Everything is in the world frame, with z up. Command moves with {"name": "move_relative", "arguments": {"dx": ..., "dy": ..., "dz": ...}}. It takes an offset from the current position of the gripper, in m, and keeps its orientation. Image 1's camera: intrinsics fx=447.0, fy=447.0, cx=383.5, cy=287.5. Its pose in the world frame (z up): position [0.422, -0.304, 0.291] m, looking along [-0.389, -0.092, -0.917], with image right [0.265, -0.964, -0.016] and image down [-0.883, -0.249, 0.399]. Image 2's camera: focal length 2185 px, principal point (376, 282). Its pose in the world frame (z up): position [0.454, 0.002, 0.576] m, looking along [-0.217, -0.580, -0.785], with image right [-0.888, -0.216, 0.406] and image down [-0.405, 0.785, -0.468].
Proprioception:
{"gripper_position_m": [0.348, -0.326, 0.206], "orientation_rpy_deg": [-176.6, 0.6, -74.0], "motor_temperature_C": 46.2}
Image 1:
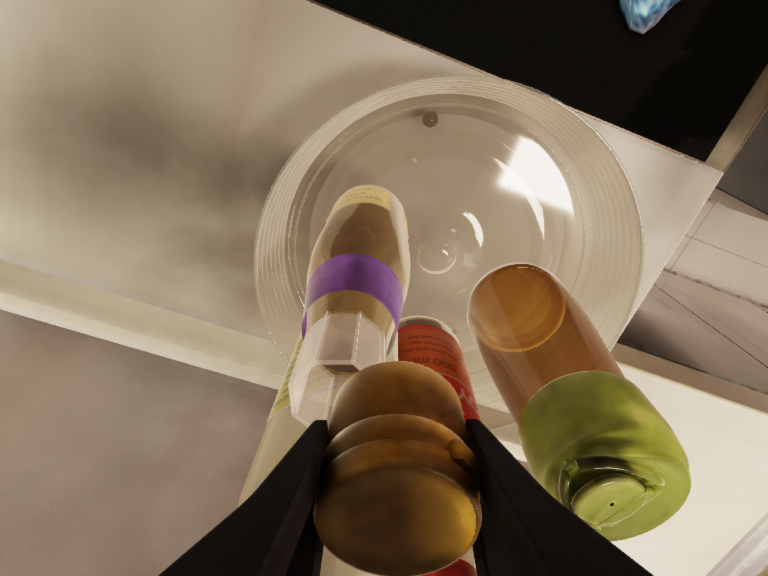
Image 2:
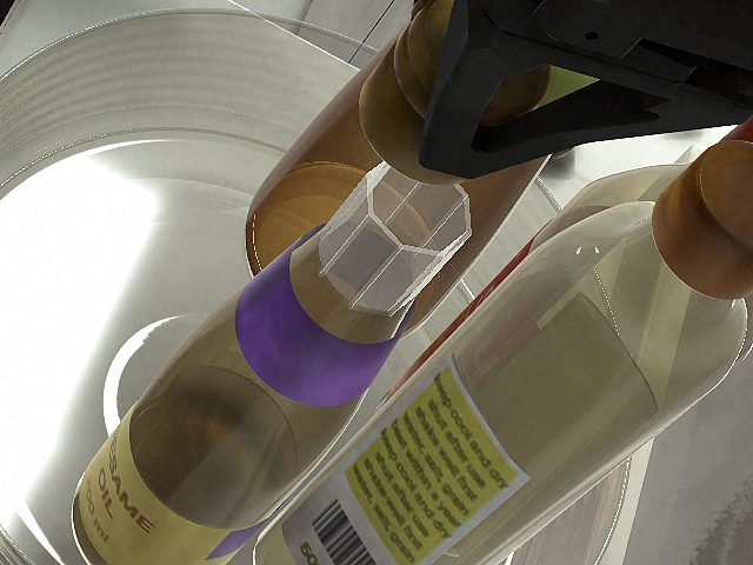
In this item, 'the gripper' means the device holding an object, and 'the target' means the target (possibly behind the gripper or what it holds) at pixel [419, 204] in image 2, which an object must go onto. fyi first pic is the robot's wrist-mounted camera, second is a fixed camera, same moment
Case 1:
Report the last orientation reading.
[-176.6, 0.6, -74.0]
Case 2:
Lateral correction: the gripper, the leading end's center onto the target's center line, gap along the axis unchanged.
{"name": "move_relative", "arguments": {"dx": -0.006, "dy": 0.016, "dz": 0.000}}
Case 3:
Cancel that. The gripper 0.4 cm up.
{"name": "move_relative", "arguments": {"dx": 0.000, "dy": 0.000, "dz": 0.004}}
